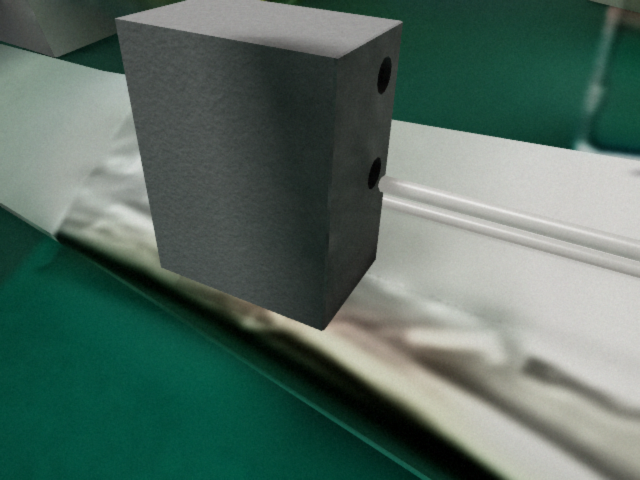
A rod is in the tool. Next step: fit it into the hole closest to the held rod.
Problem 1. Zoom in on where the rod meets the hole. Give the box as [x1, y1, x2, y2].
[350, 130, 500, 280]
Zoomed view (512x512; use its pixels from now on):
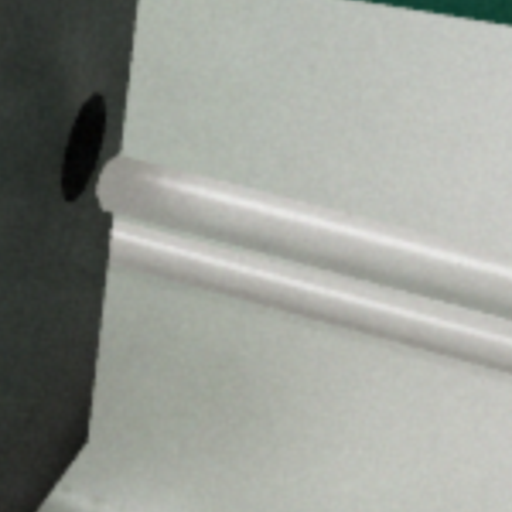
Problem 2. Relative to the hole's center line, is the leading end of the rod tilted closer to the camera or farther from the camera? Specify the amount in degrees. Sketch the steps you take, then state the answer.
If it were straight, the rod would be seen about 73° from end-on
It's seen about 69° from end-on
Its tail end leans 73 - 69 = 4° closer to the camera, so its leading end points farther from the camera
Answer: farther, 4°
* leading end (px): (105, 181)
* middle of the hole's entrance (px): (84, 148)
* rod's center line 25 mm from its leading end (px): (410, 261)
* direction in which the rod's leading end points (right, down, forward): [-0.85, -0.29, 0.44]
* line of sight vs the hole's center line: 72°
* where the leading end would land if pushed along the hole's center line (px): (68, 171)
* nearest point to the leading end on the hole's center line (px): (121, 157)
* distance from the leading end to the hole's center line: 3.2 mm
